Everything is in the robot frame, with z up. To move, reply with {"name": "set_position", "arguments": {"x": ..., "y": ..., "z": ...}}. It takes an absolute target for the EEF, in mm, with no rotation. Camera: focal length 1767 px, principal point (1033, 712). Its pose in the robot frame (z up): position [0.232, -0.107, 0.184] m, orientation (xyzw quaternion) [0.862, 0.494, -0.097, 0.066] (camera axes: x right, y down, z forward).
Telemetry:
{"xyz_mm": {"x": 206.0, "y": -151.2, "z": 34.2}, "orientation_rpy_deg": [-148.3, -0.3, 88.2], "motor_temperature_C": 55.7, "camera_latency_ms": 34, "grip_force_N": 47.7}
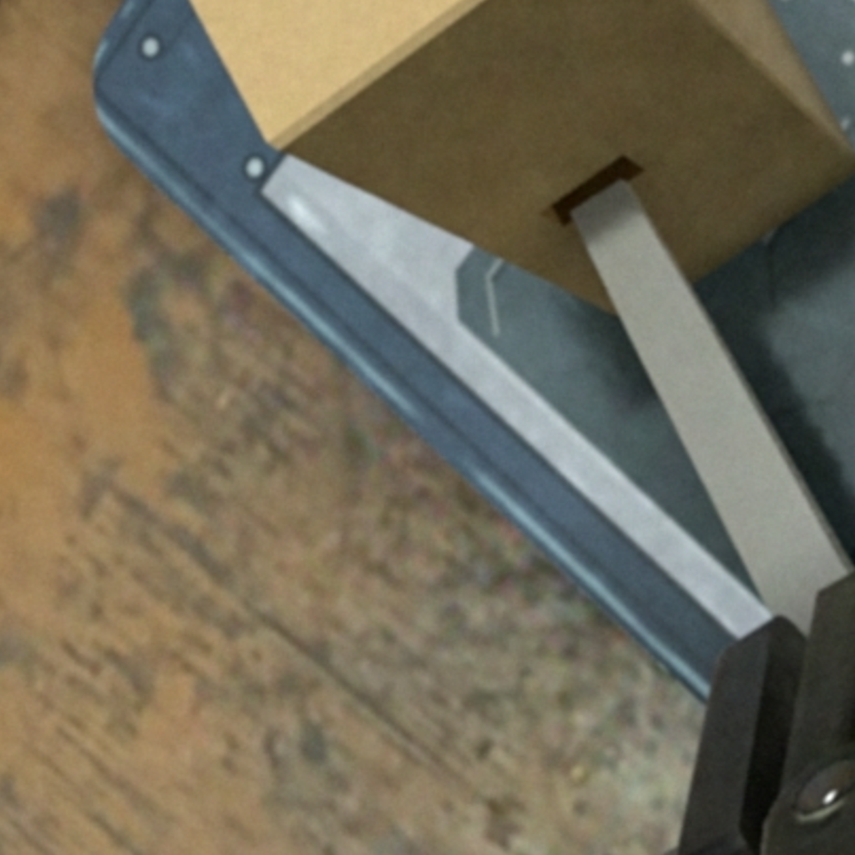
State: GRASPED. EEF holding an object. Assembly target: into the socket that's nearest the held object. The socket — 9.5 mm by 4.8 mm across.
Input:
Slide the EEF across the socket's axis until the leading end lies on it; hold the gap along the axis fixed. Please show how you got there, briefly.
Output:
Now at {"x": 206.0, "y": -151.2, "z": 34.2}
Move by {"x": 0.0, "y": -0.1, "z": 0.5}
x: 206.0 + 0.0 = 206.0
y: -151.2 - 0.1 = -151.3
z: 34.2 + 0.5 = 34.7
=> {"name": "set_position", "arguments": {"x": 206.0, "y": -151.3, "z": 34.7}}
